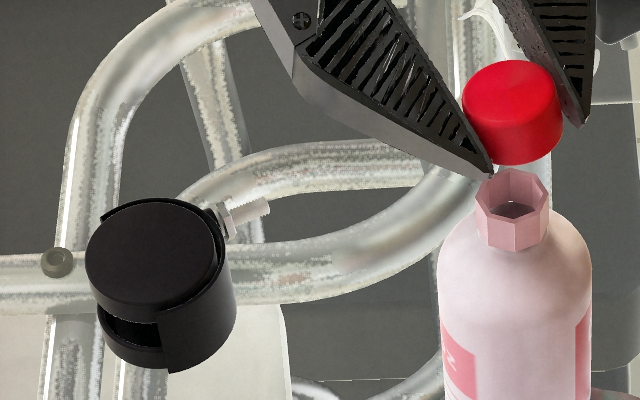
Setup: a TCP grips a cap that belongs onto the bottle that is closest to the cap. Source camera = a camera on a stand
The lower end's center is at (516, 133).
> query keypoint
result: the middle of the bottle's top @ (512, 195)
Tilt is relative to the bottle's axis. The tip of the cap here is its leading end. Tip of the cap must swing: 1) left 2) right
1
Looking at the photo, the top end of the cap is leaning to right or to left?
left
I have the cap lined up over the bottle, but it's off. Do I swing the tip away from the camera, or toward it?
Away from the camera.
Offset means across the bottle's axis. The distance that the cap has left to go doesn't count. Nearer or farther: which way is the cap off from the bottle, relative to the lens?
Nearer
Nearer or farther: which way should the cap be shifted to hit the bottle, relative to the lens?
Farther
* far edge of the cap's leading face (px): (515, 99)
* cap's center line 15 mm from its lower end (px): (507, 91)
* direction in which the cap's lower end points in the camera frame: [0.20, 0.67, 0.72]
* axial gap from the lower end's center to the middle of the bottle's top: 26.0 mm
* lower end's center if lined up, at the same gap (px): (509, 128)
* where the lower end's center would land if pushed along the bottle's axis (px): (518, 200)
